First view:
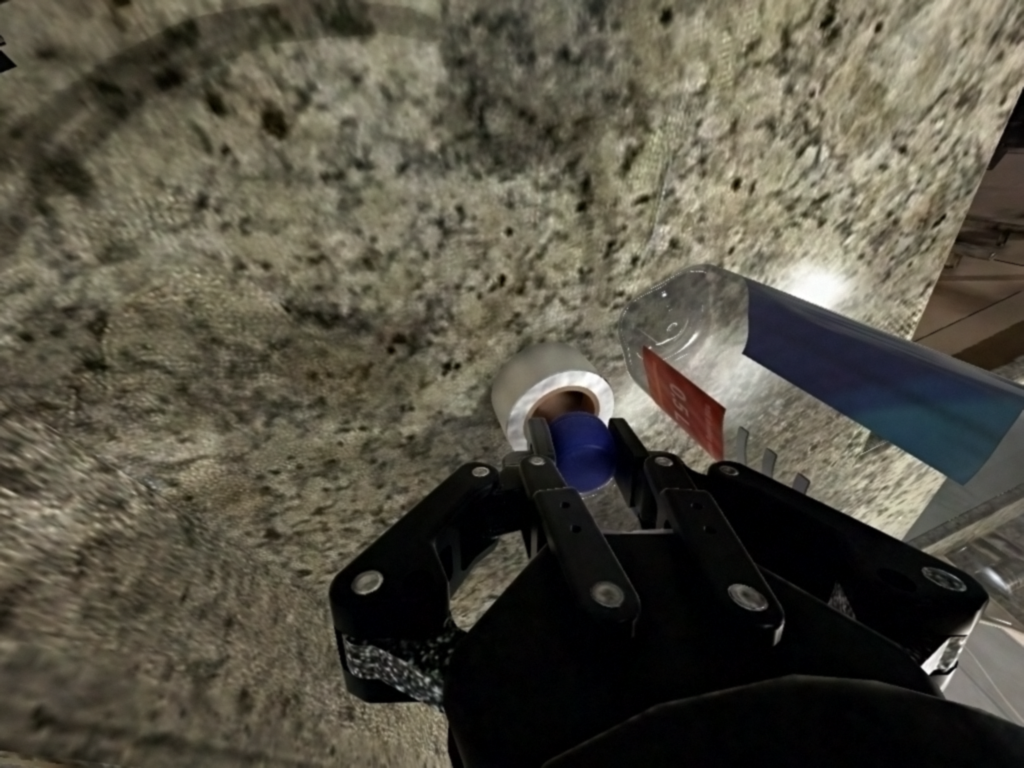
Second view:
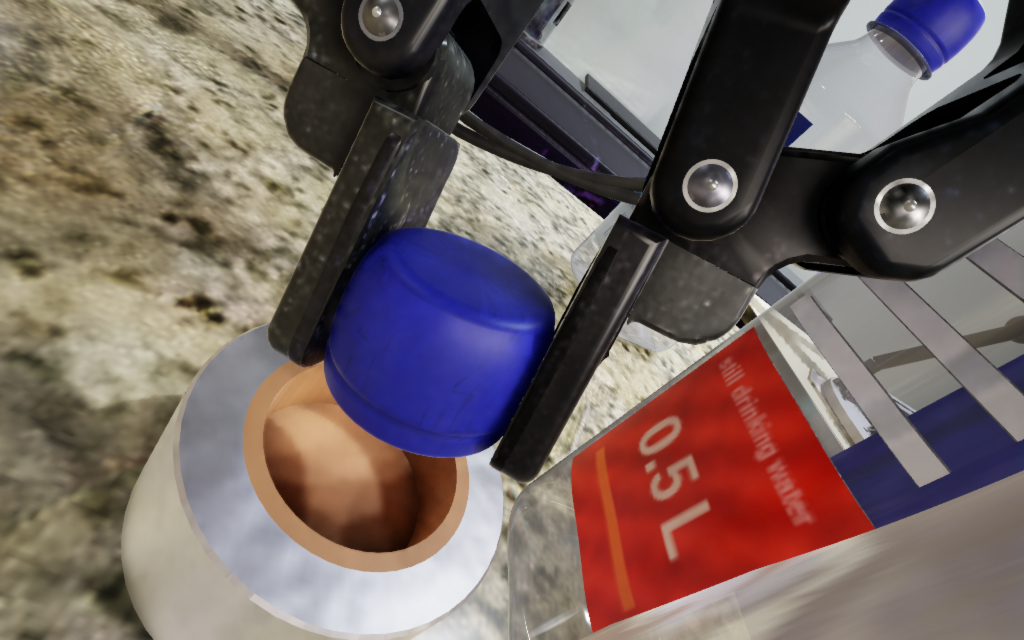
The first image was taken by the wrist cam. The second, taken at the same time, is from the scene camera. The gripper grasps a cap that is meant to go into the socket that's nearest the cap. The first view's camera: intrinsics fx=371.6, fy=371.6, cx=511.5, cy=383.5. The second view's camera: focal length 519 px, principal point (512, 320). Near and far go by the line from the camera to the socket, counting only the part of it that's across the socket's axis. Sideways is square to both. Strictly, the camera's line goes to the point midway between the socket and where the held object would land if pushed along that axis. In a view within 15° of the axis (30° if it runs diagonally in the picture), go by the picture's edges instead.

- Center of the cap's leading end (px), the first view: (574, 437)
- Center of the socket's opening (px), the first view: (562, 420)
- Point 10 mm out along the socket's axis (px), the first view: (570, 433)
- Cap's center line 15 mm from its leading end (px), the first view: (580, 459)
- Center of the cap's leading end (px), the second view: (418, 390)
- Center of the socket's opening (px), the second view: (370, 447)
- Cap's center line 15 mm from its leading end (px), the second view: (454, 313)
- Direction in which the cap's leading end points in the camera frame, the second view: [-0.42, 0.80, 0.42]
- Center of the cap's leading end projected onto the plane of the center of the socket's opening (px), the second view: (373, 438)
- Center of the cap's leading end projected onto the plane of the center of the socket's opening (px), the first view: (561, 417)

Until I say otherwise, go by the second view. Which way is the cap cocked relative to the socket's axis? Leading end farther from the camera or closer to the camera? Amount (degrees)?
4 degrees closer

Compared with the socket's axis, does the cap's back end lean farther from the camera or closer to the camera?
Farther

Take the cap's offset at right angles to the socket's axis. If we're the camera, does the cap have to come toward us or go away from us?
toward us

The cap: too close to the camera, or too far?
Too far

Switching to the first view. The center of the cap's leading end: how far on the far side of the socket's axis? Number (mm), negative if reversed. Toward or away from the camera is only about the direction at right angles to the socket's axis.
-2

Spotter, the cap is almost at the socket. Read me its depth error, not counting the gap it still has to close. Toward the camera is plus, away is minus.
+2 mm
